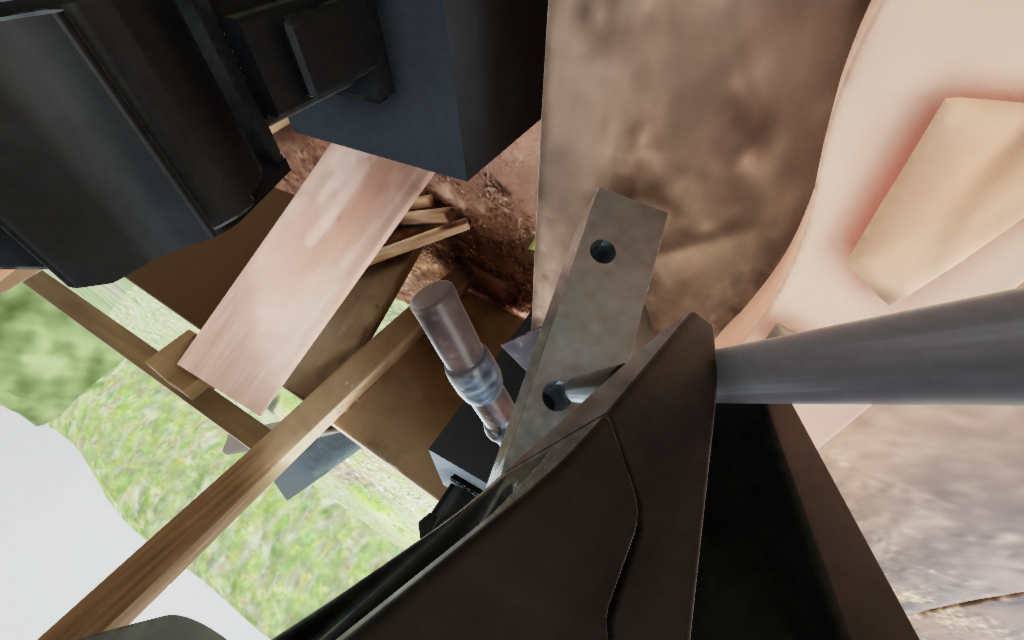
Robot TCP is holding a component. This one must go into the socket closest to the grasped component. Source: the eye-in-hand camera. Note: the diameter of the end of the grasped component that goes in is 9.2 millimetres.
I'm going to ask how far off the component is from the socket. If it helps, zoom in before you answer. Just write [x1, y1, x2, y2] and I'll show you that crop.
[520, 320, 620, 420]
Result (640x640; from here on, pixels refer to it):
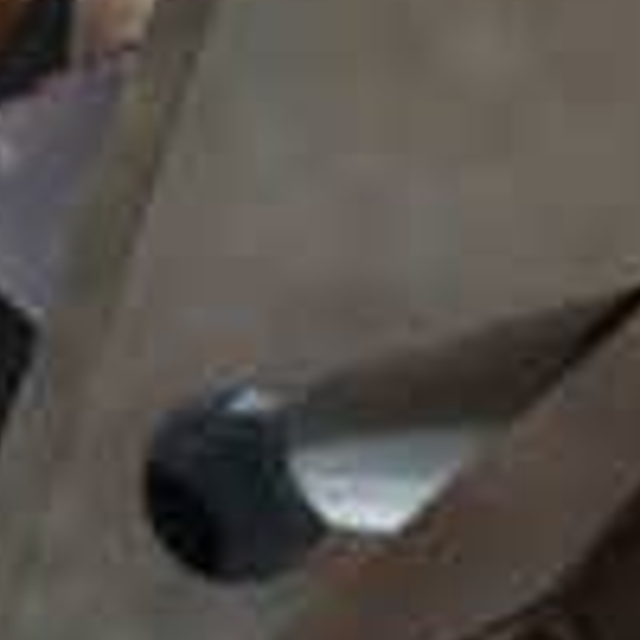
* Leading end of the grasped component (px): [364, 447]
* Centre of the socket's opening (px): [237, 486]
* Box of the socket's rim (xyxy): [142, 390, 332, 584]
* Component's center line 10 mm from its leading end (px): [423, 441]
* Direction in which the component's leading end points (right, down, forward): [-0.12, 0.18, 0.98]
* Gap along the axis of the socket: 13 mm
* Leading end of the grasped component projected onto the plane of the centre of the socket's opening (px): [300, 486]

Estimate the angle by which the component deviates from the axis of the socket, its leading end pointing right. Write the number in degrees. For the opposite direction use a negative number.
0

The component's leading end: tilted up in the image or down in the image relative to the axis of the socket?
Up
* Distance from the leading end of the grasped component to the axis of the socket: 3 mm
